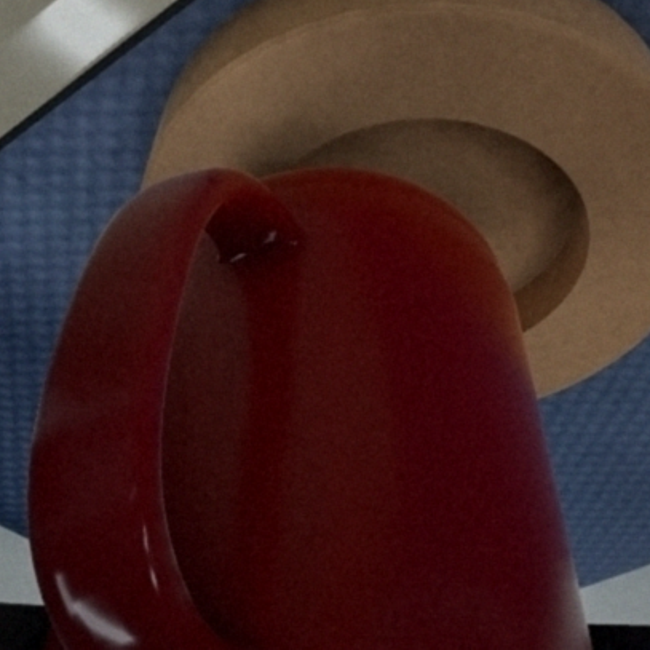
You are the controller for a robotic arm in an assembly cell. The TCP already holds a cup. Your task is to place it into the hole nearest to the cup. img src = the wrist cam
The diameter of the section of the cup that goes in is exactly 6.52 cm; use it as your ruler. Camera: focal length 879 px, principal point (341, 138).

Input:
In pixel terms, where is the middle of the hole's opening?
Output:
(419, 253)
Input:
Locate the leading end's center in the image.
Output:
(335, 292)
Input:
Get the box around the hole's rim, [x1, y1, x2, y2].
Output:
[252, 118, 589, 360]
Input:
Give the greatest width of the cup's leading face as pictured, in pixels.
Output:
326
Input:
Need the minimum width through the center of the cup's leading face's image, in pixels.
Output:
231
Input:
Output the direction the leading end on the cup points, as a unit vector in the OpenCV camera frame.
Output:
[0.02, -0.59, 0.81]
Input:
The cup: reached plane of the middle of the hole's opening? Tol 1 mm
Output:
No
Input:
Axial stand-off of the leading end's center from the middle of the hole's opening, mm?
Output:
17 mm
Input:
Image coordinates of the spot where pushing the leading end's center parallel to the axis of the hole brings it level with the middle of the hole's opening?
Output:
(337, 229)
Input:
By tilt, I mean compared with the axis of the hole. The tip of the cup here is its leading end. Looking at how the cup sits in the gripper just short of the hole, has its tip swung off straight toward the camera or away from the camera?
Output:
Its tip has swung 2° away from the camera.
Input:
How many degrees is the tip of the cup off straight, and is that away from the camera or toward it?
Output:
2°, away from the camera
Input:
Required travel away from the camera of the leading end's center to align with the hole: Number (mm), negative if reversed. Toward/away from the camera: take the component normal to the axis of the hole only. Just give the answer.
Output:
7
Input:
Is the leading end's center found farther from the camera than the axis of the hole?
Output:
No
